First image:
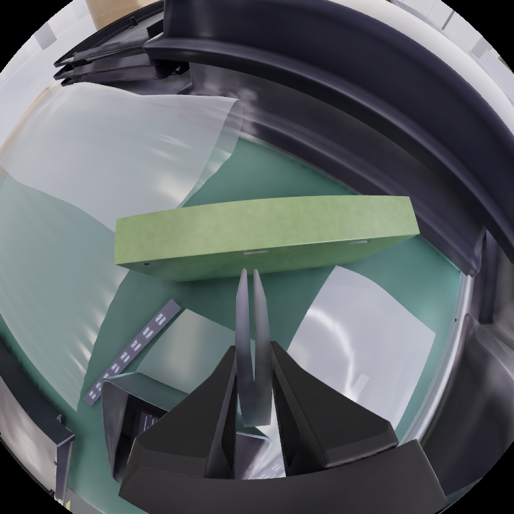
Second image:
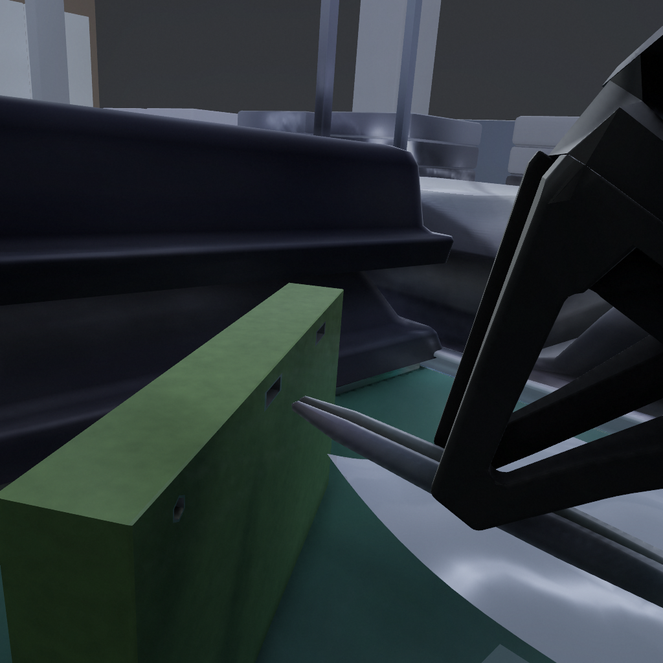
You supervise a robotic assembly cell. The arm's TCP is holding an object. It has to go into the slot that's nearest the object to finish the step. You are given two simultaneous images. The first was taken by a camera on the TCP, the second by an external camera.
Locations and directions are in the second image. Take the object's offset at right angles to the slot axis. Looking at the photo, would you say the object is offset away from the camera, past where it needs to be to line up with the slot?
No
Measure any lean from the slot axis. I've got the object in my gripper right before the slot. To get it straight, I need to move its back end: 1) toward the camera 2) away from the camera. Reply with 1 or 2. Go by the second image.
1
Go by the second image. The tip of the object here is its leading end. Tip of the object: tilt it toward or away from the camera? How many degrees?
Away, 3°
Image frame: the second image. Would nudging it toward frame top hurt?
No
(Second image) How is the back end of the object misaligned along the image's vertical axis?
Tilted down
